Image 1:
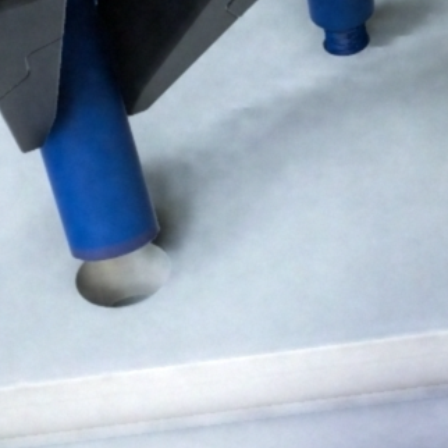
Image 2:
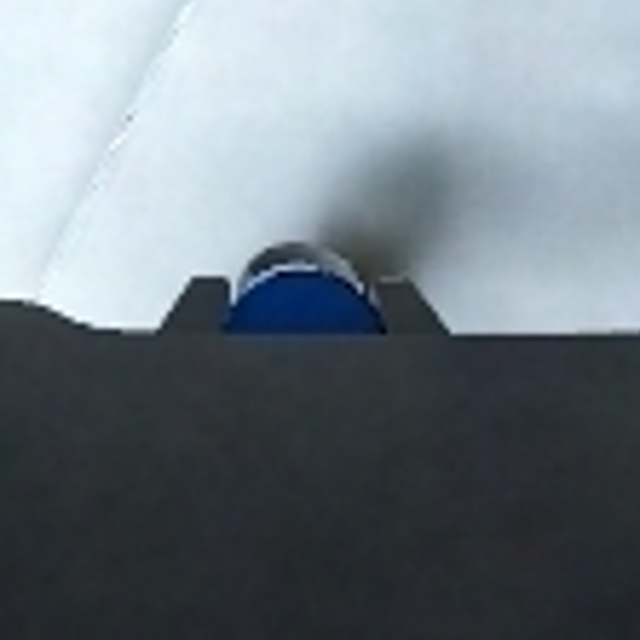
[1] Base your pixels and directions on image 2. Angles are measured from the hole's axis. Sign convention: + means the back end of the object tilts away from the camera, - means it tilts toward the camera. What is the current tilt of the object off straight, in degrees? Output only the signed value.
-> -23

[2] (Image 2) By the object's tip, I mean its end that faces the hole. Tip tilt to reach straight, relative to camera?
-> 23° toward the camera.
